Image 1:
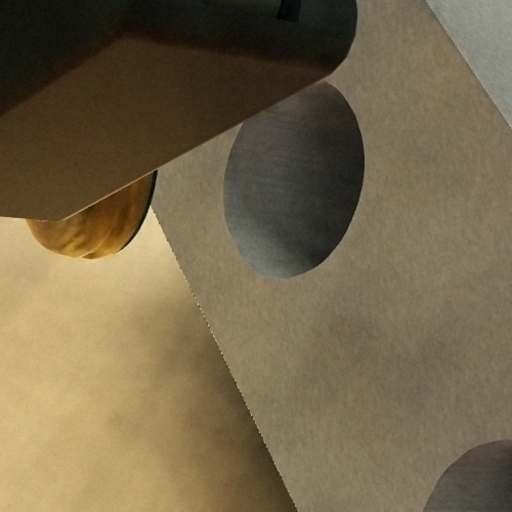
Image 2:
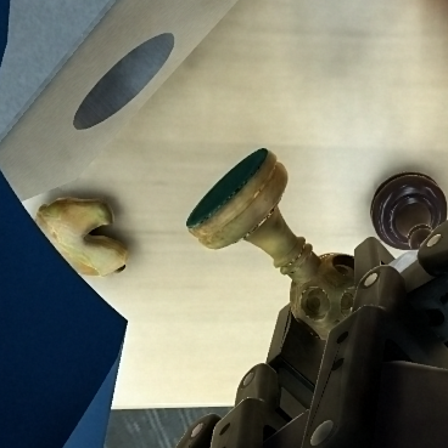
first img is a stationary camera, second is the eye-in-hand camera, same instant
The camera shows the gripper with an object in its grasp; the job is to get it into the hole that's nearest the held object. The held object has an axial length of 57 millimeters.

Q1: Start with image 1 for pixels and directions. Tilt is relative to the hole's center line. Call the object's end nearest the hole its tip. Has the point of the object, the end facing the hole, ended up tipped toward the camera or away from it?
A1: Toward the camera
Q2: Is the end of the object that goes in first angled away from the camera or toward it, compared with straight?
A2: toward
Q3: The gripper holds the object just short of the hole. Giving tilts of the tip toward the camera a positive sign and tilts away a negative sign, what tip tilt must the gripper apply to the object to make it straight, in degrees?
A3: -9°
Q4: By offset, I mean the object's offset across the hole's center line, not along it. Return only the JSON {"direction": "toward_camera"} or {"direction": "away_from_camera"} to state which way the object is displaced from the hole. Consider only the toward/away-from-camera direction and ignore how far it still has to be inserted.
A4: {"direction": "away_from_camera"}
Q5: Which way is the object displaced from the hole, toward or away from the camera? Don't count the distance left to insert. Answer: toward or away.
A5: away
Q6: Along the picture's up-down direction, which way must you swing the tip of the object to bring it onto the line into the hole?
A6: Downward
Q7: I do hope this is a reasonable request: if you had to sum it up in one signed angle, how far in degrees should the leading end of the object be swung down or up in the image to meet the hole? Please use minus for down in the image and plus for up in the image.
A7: -6°
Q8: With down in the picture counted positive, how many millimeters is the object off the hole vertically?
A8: 1 mm
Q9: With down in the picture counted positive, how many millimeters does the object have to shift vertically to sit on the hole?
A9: -1 mm
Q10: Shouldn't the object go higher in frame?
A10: Yes
